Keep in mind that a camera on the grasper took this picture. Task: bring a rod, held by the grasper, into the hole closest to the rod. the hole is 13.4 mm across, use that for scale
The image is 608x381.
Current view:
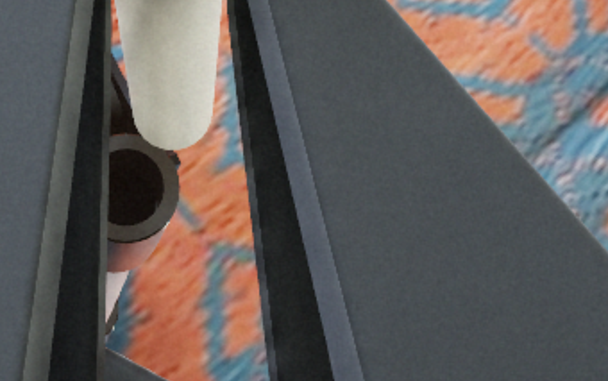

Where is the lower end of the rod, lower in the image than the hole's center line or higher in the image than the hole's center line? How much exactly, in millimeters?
8.5 mm higher
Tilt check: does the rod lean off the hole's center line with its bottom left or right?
Right
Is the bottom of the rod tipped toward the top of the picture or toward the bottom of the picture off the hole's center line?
Up
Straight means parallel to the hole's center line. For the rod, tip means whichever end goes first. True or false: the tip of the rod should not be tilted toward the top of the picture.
True
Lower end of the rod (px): (172, 110)
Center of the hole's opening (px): (126, 187)
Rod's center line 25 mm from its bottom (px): (171, 67)
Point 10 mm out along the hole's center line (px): (129, 173)
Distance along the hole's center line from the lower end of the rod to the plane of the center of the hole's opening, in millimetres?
Hard to tell when looking along the axis: roughly 14 to 37 mm. A side view would help.
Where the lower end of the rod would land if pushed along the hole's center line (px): (162, 141)
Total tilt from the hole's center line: 6°
